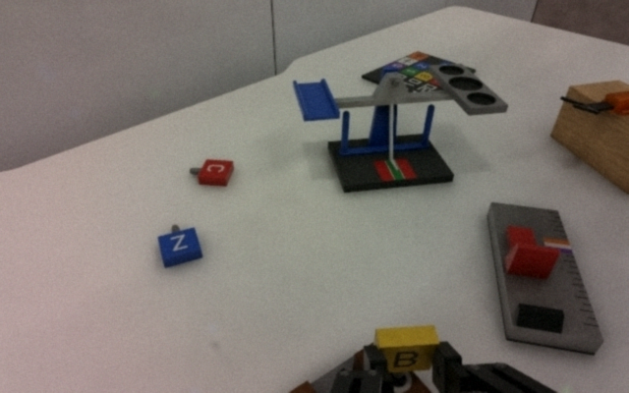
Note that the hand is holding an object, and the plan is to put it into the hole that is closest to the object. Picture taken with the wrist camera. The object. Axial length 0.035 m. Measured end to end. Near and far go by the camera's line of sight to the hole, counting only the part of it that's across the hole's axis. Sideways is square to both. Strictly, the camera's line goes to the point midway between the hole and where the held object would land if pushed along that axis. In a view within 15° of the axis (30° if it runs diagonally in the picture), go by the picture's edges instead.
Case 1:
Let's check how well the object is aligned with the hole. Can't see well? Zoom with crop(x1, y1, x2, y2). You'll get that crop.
crop(350, 293, 450, 393)
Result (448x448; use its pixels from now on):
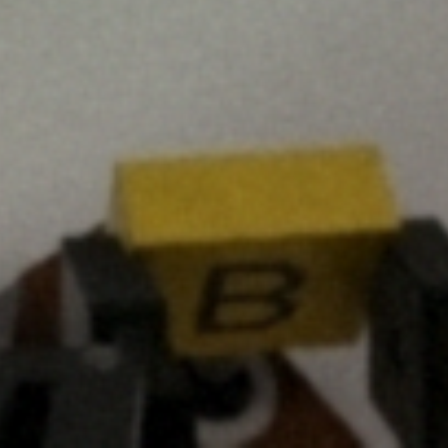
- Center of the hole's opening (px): x=211, y=384
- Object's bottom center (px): x=213, y=361
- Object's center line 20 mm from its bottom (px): x=237, y=270
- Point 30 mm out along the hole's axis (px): x=249, y=224
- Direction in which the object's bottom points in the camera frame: [0.01, 0.74, 0.68]
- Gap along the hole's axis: 1 mm
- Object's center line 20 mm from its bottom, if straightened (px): x=237, y=257
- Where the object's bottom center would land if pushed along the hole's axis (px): x=211, y=368

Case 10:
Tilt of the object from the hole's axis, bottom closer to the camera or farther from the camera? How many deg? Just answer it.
4° farther

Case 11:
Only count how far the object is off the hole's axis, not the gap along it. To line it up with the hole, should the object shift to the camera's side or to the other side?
the camera's side

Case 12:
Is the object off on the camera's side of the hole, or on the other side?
the other side
